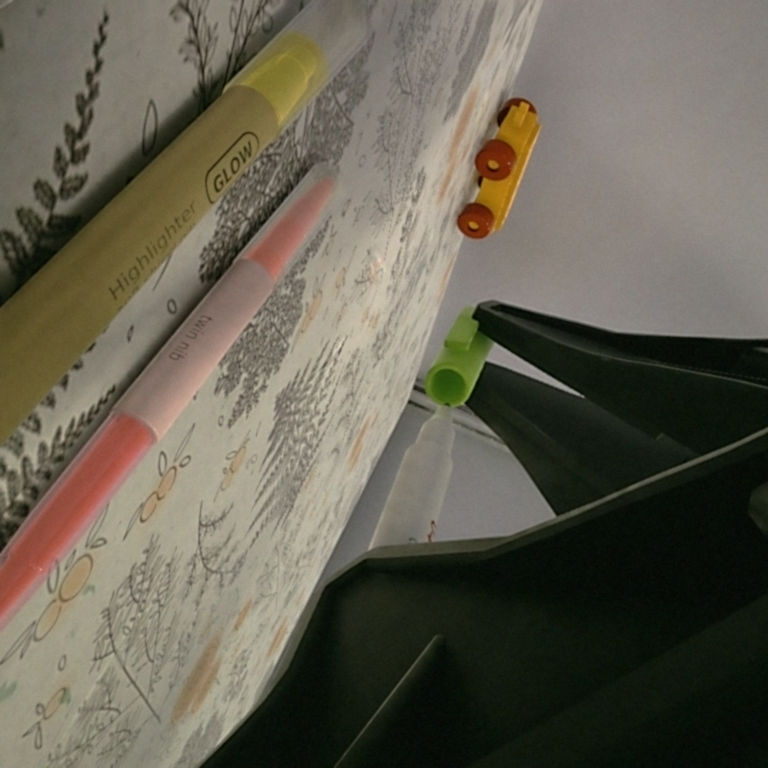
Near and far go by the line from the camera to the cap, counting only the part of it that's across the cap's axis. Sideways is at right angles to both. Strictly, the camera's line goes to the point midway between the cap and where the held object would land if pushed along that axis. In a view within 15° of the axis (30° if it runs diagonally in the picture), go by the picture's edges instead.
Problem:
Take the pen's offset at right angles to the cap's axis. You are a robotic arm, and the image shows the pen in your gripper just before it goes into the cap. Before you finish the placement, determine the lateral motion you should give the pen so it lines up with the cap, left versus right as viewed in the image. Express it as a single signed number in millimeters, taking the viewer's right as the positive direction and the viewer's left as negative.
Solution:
-1.9 mm
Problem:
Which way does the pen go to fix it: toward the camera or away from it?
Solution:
Toward the camera, 2.9 mm.
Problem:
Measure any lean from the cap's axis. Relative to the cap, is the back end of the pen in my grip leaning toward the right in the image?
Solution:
Yes
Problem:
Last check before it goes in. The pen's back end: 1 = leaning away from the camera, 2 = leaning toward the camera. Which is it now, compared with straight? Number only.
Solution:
1
